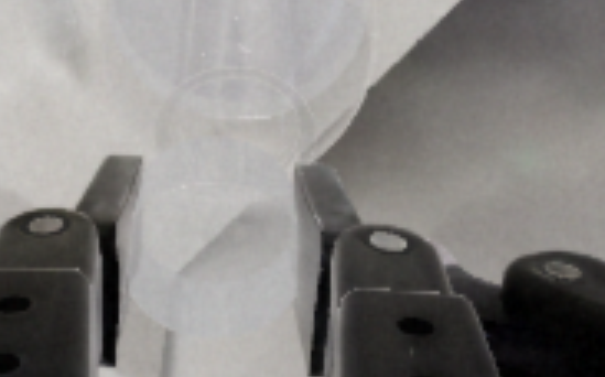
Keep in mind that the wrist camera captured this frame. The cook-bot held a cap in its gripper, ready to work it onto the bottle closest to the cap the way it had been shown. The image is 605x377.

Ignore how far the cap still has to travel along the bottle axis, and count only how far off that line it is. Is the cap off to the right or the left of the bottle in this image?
The left
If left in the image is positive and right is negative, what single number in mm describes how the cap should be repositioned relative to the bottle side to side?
-3.2 mm
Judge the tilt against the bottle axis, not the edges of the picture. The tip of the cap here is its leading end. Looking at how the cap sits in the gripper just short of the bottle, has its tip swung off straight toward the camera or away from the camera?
Its tip has swung 11.6° away from the camera.
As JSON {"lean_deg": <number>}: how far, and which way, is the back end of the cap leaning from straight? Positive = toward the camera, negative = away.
{"lean_deg": 11.6}
